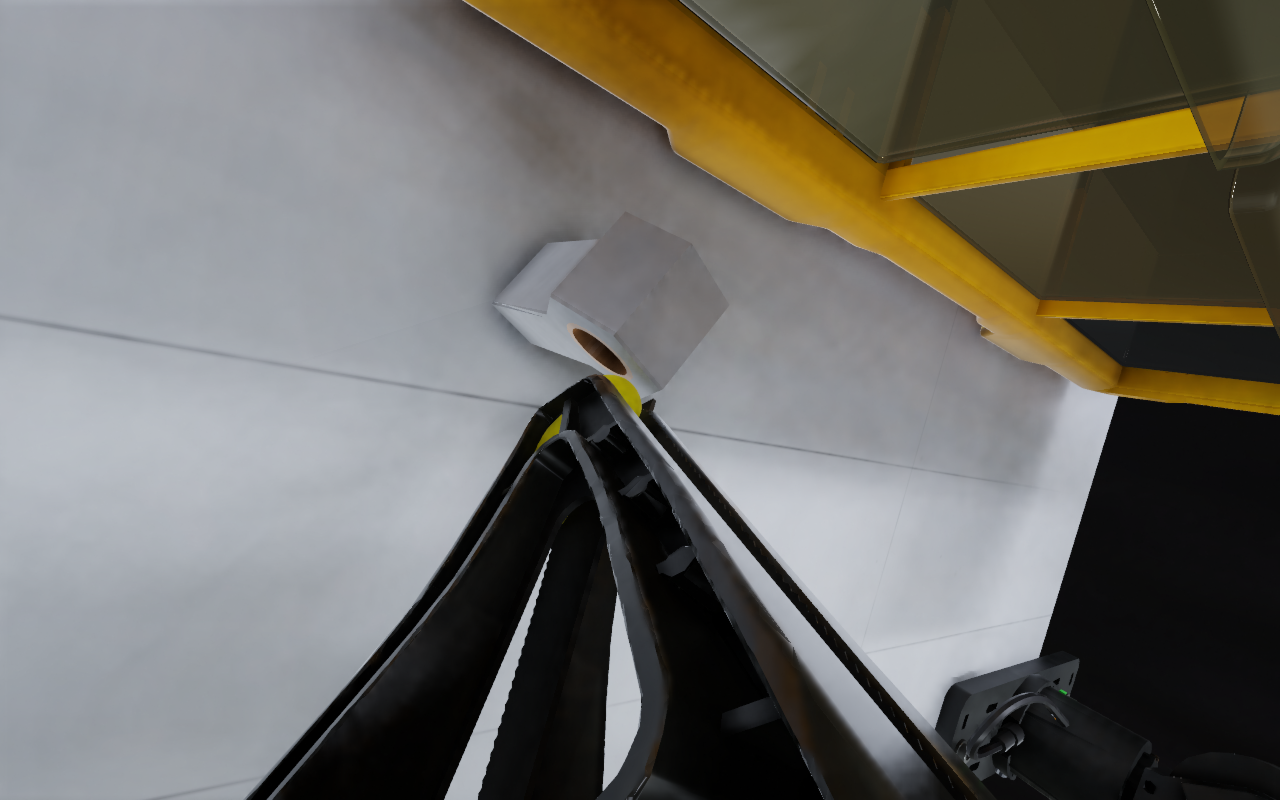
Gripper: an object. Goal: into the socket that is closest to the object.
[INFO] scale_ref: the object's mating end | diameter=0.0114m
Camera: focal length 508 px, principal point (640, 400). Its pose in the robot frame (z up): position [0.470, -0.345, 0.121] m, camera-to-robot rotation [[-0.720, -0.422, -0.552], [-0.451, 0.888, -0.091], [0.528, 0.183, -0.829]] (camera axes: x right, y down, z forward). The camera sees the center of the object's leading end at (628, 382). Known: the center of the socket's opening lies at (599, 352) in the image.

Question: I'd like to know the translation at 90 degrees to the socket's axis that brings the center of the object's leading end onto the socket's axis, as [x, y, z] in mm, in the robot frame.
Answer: [3.5, -0.9, -8.7]
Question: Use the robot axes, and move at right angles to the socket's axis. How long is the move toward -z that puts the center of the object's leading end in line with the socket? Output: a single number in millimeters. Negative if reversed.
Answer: 9
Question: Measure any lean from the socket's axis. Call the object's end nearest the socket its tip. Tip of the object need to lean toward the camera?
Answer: No
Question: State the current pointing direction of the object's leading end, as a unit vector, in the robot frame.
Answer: [-0.21, -0.98, 0.02]
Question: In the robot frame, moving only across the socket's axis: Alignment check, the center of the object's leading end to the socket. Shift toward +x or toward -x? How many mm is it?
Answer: 3 mm +x
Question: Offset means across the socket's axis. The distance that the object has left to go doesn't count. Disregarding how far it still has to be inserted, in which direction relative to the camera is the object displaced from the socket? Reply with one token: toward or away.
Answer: toward
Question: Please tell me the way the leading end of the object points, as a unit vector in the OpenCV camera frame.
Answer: [0.60, -0.77, 0.19]
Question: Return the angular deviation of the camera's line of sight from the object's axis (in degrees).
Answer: 78.3
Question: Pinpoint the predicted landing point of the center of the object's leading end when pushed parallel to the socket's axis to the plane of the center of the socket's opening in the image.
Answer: (637, 372)
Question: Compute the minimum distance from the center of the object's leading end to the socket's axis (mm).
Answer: 9
